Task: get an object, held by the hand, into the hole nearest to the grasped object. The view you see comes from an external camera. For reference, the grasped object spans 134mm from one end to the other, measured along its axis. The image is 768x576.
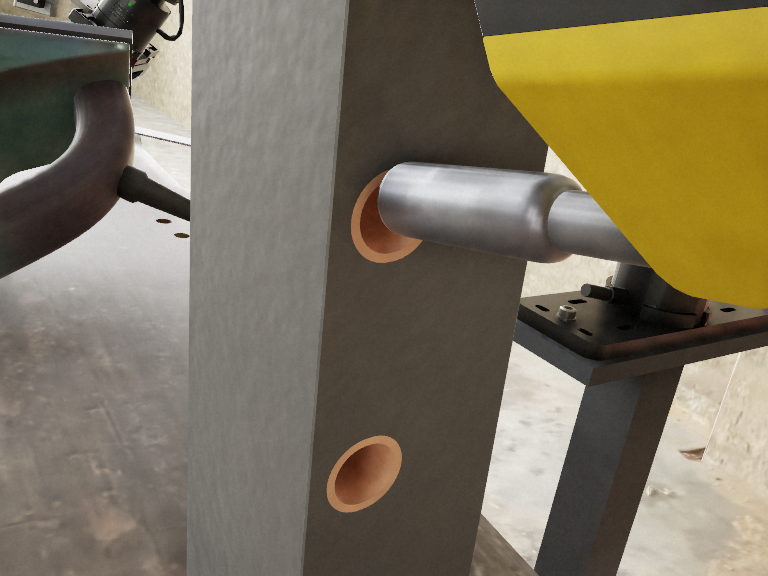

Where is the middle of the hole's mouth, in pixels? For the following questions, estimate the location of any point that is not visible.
[394, 215]

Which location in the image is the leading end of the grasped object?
[404, 198]

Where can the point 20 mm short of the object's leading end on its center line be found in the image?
[479, 208]

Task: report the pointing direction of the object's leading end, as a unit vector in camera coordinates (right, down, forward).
[-0.61, -0.17, 0.77]

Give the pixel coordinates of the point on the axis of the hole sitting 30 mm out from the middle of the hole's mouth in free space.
[501, 273]

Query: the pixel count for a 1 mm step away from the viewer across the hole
3.9

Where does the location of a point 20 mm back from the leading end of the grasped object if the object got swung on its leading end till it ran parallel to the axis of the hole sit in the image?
[474, 234]

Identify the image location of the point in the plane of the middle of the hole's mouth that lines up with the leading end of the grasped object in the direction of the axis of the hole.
[397, 195]

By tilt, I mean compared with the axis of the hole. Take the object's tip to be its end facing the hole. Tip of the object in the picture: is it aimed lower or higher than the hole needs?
lower

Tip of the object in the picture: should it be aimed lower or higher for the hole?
higher

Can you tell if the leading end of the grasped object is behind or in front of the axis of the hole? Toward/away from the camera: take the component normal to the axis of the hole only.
In front

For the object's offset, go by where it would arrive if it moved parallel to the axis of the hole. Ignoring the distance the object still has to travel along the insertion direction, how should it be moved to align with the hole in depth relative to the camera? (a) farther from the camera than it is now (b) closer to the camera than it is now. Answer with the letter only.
a

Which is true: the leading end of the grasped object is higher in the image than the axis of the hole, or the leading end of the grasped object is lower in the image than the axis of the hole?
Higher

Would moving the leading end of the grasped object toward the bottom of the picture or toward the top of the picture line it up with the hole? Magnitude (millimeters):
3.7 mm down

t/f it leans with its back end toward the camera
true
